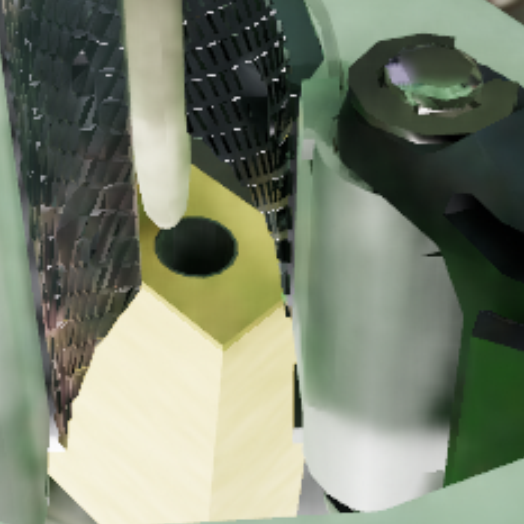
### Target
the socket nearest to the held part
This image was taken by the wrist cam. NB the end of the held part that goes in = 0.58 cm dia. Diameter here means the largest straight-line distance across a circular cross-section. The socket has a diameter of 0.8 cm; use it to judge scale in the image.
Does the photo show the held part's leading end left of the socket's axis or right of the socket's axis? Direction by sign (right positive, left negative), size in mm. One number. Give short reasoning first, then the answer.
Leading end at (166, 221), socket at (196, 246)
Gap along the axis ≈ 1.9 mm
Pushed straight in, it lands at (166, 235)
Its miss has a component of 30.5 px left
Scale that way ≈ 9.57 px/mm
Offset = 30.5 / 9.57 = 3.2 mm
=> -3.2
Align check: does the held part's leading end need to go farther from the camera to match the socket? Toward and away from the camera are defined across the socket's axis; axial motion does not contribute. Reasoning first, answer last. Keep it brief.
Leading end at (166, 221), socket at (196, 246)
Gap along the axis ≈ 1.9 mm
Pushed straight in, it lands at (166, 235)
Its miss has a component of 9.1 px farther from the camera
Scale that way ≈ 6.94 px/mm
Offset = 9.1 / 6.94 = 1.3 mm
=> no
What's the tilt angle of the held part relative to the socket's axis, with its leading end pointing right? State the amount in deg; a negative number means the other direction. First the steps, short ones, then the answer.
Leading end at (166, 221)
20 mm back along its center line: (156, 65)
If it were straight, that would be at (174, 70)
The difference has a component of 17.6 px left
At about 10.36 px/mm, that's 17.6 / 10.36 = 1.7 mm
Its tail end leans asin(1.7 / 20) = 5° that way, so its leading end points right
=> +5
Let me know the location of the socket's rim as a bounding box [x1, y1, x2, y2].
[157, 218, 234, 275]
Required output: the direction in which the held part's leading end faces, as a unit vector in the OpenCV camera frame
[0.06, 0.86, 0.51]
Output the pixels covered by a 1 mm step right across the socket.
9.6
